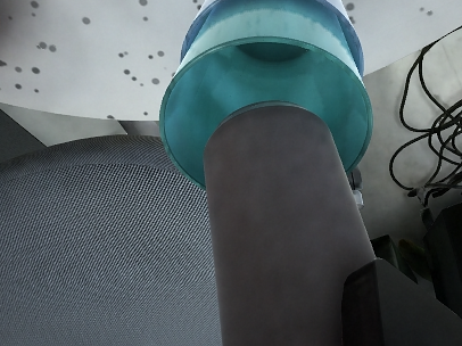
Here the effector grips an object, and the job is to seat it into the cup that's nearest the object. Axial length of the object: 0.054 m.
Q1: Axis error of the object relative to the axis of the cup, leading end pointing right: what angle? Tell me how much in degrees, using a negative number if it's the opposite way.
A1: -11.6
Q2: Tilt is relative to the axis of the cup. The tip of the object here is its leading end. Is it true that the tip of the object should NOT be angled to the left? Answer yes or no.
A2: yes
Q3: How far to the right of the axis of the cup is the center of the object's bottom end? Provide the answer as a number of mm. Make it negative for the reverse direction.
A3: 0
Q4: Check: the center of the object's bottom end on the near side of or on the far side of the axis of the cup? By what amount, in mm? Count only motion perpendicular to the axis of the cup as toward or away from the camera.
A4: 1 mm to the near side
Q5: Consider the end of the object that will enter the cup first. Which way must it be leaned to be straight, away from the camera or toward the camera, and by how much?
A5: Away from the camera, 8.9°
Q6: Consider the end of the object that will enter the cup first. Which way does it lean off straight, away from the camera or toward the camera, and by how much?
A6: Toward the camera, 8.9°
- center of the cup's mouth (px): [265, 132]
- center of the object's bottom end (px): [265, 139]
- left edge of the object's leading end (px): [208, 146]
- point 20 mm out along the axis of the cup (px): [263, 197]
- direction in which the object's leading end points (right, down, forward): [-0.17, -0.72, 0.67]
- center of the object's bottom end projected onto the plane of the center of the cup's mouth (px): [265, 130]
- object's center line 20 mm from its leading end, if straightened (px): [262, 208]
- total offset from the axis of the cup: 1 mm
